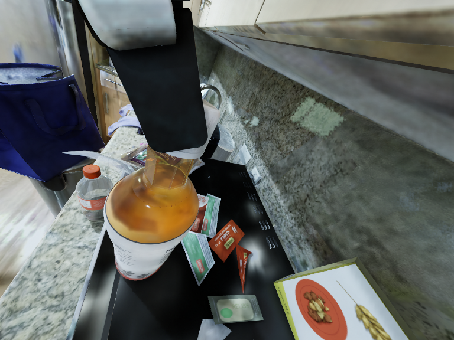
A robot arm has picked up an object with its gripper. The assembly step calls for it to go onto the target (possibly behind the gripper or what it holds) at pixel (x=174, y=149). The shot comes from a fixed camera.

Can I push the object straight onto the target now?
No. Tilt the object's back end 3° left and 10° to the near side, pivoting on its leading end. Then slide it straight on.
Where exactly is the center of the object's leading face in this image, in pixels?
(176, 142)
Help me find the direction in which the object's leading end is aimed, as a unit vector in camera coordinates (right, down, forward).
[-0.46, 0.77, 0.44]
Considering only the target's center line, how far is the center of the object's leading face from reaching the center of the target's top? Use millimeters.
4.3 mm
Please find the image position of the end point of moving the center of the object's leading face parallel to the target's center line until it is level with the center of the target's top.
(174, 148)
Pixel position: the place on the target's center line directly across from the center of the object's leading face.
(176, 142)
